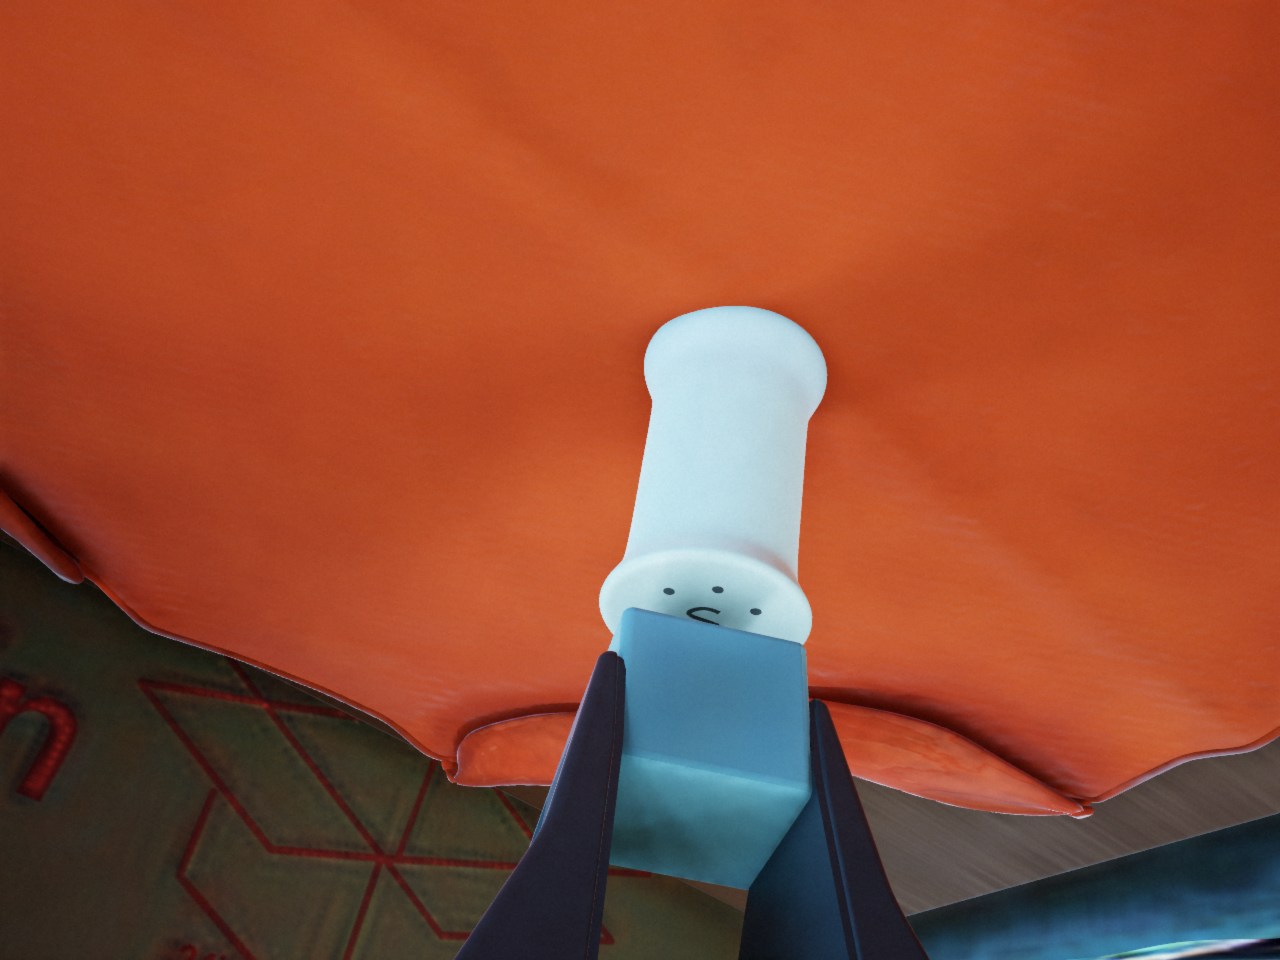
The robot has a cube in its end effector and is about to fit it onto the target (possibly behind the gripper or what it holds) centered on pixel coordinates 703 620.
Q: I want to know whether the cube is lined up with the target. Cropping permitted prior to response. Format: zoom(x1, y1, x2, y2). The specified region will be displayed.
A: zoom(390, 480, 870, 960)
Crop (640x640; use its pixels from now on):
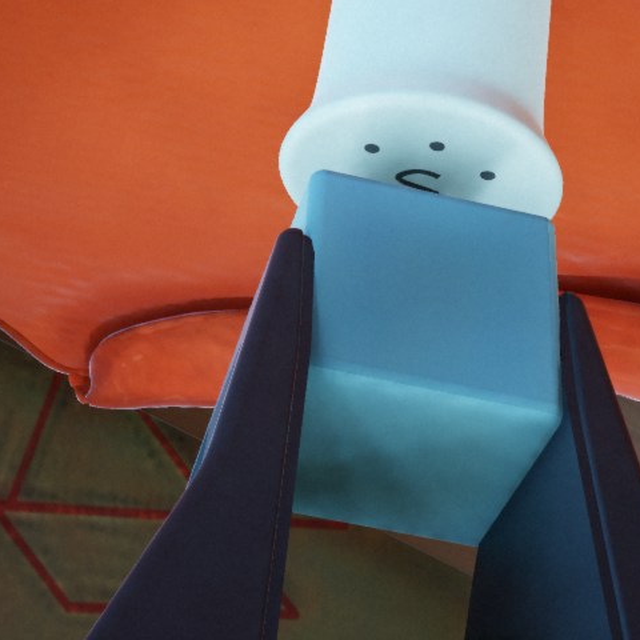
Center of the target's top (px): [418, 187]
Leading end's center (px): [402, 261]
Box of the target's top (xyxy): [279, 100, 562, 264]
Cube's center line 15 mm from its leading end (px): [398, 390]
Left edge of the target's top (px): [276, 167]
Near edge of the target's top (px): [429, 102]
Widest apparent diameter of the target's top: 285 px
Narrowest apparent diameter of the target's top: 159 px
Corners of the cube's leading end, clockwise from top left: [313, 160], [558, 213], [482, 352], [257, 306]
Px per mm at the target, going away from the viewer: 5.5
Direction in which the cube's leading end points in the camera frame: [0.05, -0.68, 0.73]
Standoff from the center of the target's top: 10.2 mm

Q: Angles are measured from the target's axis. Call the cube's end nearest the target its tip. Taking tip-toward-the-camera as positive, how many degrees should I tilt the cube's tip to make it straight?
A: 7 degrees

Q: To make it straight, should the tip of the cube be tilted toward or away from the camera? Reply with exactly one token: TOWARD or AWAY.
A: TOWARD

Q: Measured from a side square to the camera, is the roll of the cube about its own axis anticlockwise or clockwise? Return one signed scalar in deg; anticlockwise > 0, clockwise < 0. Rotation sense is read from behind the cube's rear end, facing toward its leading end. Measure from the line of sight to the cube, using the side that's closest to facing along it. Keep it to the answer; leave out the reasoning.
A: -15

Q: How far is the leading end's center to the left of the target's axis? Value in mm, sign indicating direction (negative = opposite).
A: 0.6

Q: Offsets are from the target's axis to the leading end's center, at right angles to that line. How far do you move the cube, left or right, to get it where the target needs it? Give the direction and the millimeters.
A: 0.6 mm right

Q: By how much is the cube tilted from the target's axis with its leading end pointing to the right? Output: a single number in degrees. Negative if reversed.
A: -5

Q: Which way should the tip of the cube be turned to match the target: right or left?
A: Right

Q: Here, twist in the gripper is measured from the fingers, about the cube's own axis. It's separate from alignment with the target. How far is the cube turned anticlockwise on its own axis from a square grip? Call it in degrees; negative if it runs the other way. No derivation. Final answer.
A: 2

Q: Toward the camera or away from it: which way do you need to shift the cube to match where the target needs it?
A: Away

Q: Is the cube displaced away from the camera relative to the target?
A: No
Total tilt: 9 deg
